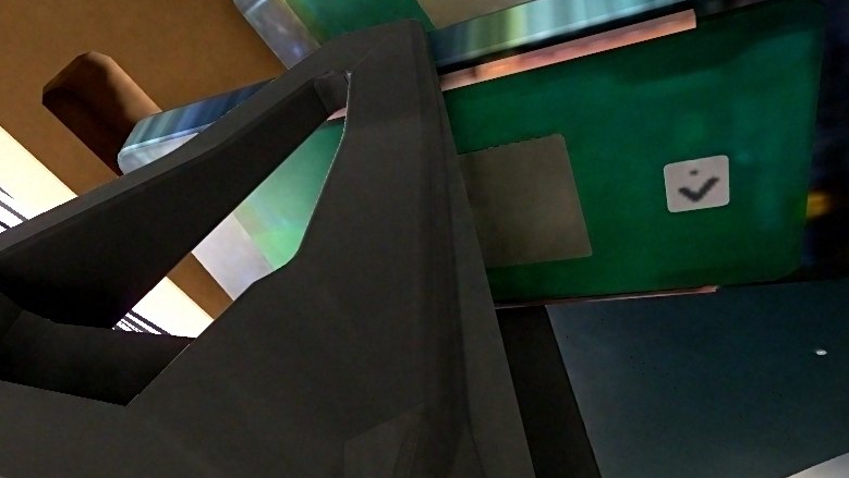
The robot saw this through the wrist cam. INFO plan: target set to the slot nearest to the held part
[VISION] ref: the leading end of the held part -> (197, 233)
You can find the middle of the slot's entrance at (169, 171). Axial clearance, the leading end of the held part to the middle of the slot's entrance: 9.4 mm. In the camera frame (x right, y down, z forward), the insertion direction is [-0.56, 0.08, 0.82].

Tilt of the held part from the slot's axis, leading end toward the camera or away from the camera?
toward
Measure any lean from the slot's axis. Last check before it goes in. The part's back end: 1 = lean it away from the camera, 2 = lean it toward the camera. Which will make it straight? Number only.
2
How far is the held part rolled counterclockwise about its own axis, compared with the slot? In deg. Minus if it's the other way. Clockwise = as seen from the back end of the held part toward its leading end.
5
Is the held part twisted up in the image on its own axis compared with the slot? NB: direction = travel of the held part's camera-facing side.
no
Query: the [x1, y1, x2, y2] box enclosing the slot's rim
[33, 40, 278, 289]
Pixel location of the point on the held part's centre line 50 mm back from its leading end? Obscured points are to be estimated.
(427, 193)
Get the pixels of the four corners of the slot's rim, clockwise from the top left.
(33, 95), (94, 40), (278, 232), (237, 289)
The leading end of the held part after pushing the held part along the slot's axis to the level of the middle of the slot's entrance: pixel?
(179, 236)
